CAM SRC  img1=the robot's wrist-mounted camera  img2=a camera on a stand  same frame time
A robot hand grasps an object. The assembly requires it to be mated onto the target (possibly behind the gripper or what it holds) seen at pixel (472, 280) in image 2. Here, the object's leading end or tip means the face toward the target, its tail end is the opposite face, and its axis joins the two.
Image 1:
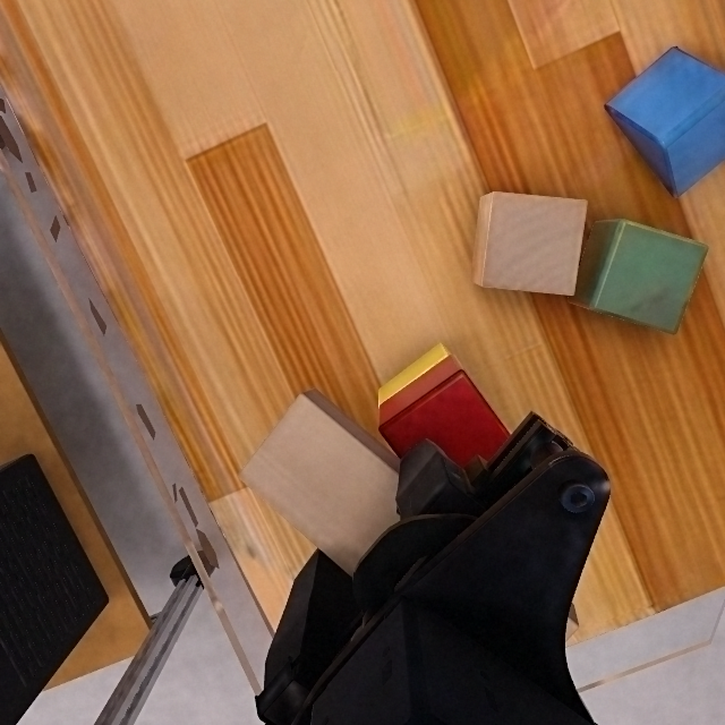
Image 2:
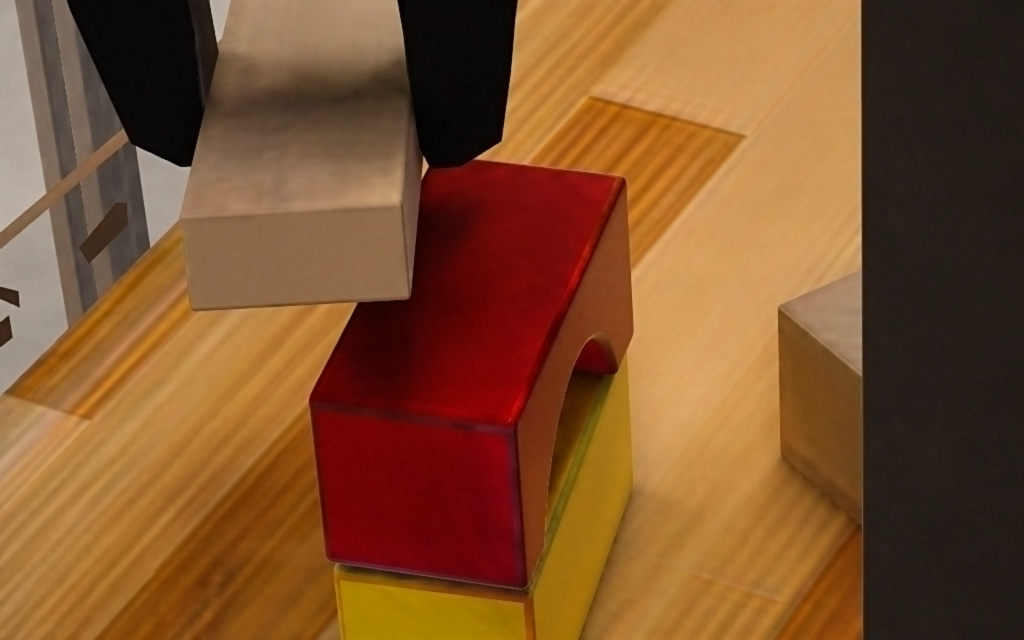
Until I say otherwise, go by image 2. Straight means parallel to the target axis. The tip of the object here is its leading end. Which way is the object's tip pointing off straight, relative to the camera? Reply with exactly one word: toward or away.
toward
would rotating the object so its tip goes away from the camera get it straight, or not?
yes
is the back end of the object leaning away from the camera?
yes
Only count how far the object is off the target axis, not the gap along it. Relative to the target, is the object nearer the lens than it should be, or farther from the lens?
Farther
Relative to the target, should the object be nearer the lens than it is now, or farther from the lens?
Nearer
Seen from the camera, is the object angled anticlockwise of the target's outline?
Yes
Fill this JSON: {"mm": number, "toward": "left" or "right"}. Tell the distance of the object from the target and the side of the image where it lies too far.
{"mm": 19.8, "toward": "left"}
